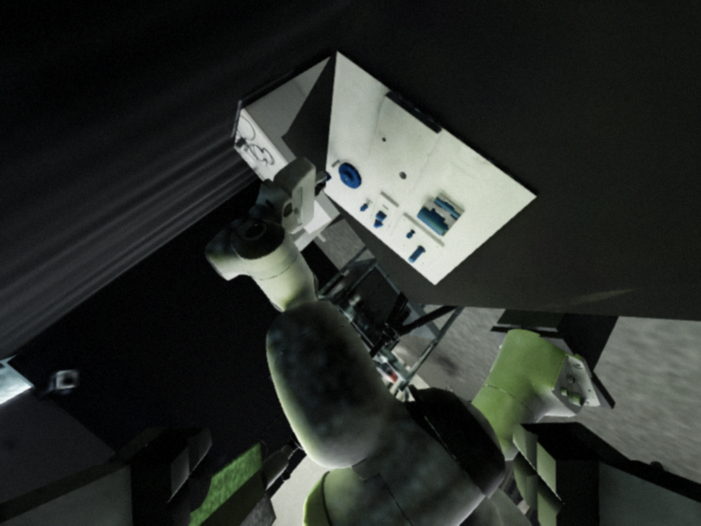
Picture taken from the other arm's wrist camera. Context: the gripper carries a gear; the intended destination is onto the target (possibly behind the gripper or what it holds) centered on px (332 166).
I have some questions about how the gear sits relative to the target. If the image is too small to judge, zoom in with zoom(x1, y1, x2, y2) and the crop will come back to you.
zoom(290, 120, 390, 220)
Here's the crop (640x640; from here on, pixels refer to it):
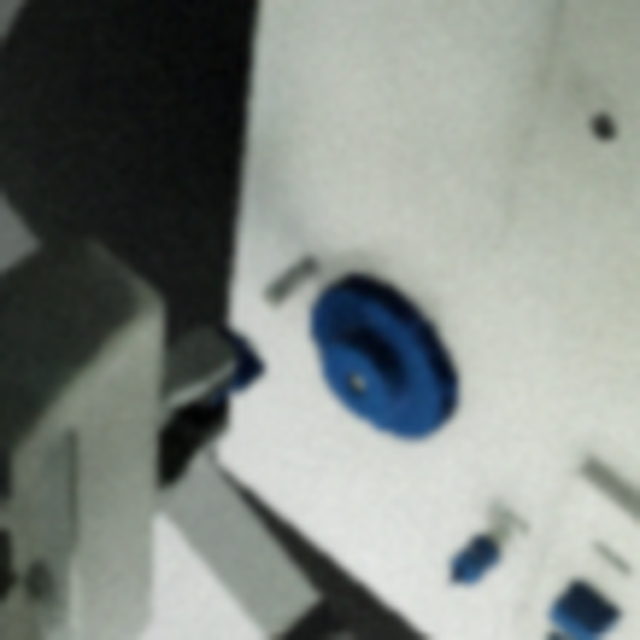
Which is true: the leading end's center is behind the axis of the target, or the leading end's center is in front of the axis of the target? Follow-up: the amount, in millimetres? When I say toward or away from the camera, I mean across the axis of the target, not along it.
Unclear from this view: somewhere between 3.0 mm in front and 14.0 mm behind. I'd look again from closer, or from another side.
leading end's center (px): [241, 352]
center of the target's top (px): [270, 297]
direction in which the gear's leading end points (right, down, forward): [0.65, -0.66, 0.37]
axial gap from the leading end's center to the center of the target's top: 19.8 mm
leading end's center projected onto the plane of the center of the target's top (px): [279, 322]
